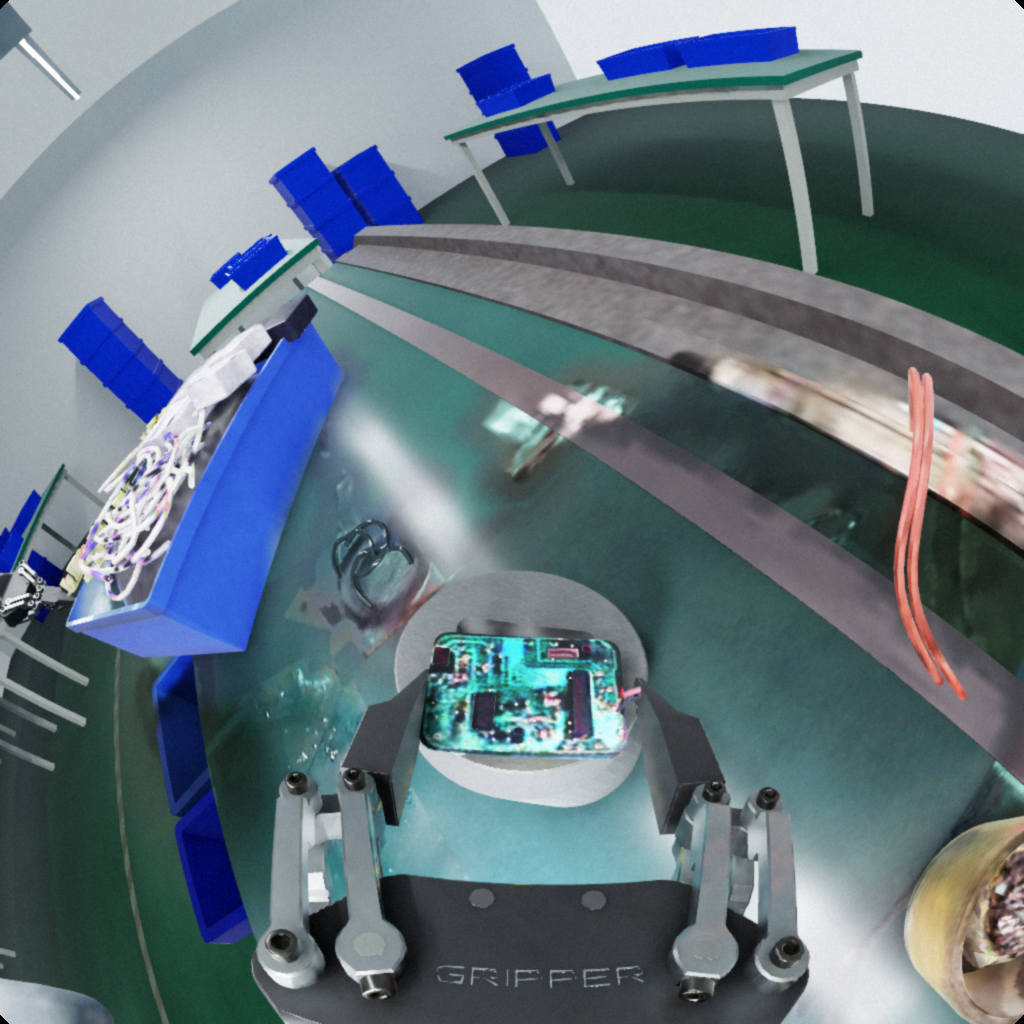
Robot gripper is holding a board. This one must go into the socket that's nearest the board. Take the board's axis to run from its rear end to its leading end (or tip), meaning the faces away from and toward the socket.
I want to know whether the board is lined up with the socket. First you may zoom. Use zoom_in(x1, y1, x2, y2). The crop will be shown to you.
zoom_in(270, 510, 750, 990)
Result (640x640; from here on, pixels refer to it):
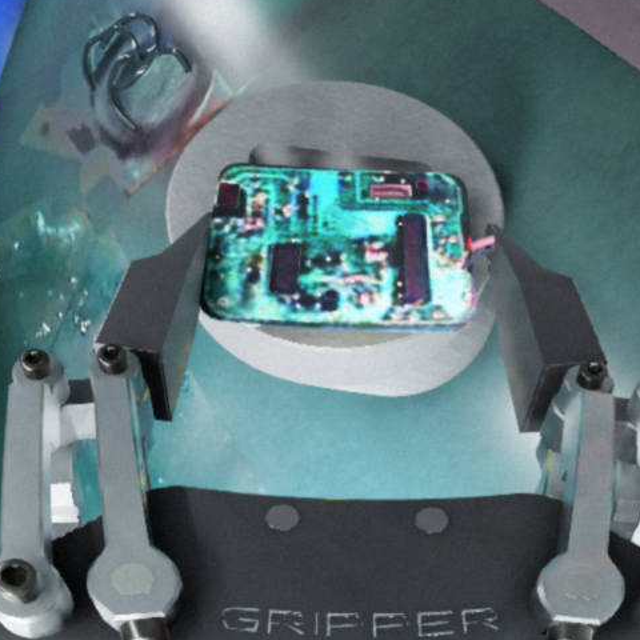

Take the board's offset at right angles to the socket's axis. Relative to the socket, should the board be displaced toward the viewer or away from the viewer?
Away from the viewer

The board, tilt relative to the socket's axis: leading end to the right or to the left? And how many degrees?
0°

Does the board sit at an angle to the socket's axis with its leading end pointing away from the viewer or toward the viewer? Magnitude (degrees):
7° away

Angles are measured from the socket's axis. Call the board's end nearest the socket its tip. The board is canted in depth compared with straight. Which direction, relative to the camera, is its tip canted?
Away from the camera
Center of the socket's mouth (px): (336, 195)
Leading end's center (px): (341, 283)
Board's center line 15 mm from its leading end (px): (343, 260)
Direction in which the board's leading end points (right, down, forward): [-0.02, 0.73, 0.68]
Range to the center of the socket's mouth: 20.3 cm
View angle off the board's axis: 23°
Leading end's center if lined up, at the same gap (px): (337, 180)
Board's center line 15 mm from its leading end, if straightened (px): (344, 253)
